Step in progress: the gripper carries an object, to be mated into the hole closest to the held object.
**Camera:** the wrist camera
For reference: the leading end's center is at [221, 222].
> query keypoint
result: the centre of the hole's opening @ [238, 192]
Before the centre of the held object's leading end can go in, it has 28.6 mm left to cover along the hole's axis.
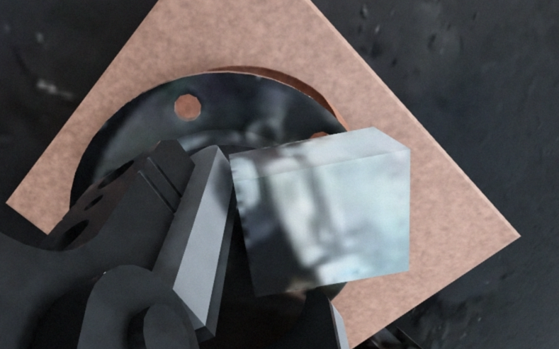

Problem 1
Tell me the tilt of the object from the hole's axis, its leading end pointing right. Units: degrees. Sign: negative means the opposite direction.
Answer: -6
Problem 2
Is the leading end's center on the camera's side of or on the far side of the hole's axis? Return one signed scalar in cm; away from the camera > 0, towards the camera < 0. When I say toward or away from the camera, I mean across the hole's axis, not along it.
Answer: -0.29
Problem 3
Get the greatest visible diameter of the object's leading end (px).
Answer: 292 px
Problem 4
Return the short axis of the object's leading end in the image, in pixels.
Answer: 263 px
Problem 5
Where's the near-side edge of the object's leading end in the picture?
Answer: [239, 71]
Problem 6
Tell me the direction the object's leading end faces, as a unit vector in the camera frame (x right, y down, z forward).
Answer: [-0.03, -0.42, 0.91]
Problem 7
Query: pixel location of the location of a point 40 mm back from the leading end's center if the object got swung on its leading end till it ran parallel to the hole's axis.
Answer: [203, 335]
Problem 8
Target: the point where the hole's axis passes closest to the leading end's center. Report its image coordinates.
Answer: [234, 234]
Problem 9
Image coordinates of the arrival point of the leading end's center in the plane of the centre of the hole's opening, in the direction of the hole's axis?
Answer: [228, 182]
